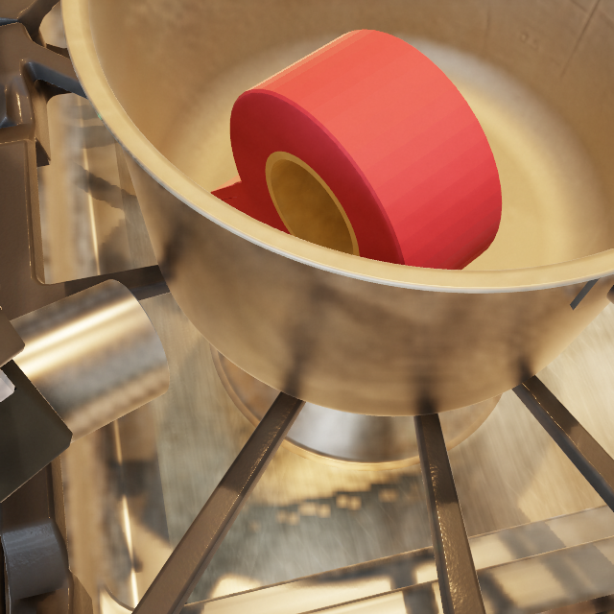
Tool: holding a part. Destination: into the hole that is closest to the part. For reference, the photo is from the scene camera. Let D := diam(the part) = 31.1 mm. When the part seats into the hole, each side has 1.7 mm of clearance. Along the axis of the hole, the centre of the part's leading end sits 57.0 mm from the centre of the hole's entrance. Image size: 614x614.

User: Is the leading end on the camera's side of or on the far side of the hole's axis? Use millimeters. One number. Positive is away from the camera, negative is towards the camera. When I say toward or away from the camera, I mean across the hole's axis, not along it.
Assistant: 0.0

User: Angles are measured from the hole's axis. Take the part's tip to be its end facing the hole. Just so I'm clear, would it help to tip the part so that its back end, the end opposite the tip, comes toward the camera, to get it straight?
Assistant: No

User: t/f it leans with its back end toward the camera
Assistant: true

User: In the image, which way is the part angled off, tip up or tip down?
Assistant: Tip down

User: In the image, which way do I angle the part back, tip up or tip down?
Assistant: Tip up
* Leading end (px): (135, 337)
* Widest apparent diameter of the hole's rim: 127 px
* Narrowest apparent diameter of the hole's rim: 51 px
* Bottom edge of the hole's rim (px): (345, 268)
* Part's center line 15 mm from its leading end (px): (79, 364)
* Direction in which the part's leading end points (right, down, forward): [0.76, -0.40, 0.52]
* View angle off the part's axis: 72°
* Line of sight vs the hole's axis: 66°
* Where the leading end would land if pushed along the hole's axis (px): (311, 217)
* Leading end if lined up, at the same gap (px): (134, 335)
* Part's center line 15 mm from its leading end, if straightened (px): (83, 373)
